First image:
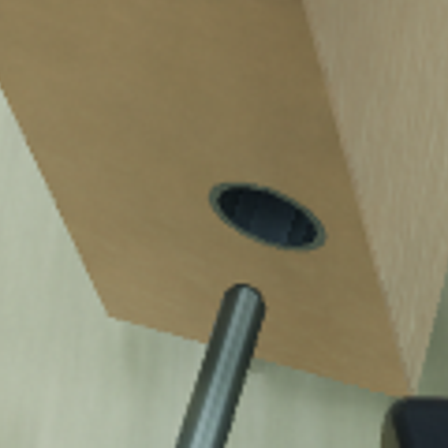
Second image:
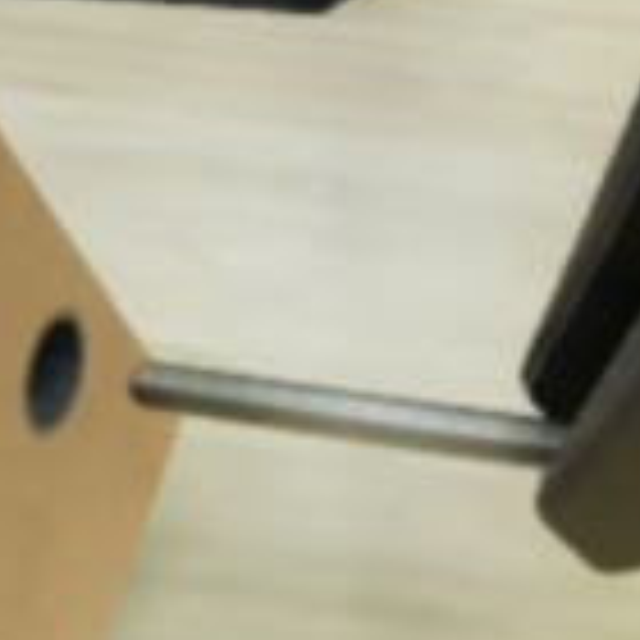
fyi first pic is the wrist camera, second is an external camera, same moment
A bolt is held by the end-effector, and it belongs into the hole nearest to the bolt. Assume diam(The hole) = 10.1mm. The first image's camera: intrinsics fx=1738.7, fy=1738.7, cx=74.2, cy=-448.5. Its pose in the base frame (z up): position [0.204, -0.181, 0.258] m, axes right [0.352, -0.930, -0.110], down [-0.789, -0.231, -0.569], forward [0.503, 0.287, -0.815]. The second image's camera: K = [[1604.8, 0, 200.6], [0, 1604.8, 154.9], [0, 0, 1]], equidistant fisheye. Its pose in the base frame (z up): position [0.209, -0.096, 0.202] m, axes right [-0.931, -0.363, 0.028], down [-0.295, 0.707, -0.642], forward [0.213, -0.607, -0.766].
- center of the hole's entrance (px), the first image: (266, 217)
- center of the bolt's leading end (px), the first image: (247, 292)
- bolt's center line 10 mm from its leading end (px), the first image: (217, 391)
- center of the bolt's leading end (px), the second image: (136, 382)
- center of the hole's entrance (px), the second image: (55, 372)
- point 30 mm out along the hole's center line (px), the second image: (371, 443)
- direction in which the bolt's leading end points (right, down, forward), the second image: [-0.91, -0.08, 0.41]
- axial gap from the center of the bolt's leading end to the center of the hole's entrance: 8.1 mm
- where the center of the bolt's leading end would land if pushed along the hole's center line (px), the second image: (56, 364)
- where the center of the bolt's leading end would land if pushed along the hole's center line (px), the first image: (272, 216)

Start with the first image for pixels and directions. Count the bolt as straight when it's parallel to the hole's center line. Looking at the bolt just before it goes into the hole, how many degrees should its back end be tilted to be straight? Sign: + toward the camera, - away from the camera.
-5°

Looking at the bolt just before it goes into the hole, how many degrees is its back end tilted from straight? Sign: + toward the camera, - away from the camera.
+5°

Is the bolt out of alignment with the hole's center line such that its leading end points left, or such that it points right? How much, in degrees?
left, 1°

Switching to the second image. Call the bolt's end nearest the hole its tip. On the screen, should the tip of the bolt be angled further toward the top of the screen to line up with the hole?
Yes

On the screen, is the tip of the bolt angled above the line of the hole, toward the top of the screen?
No
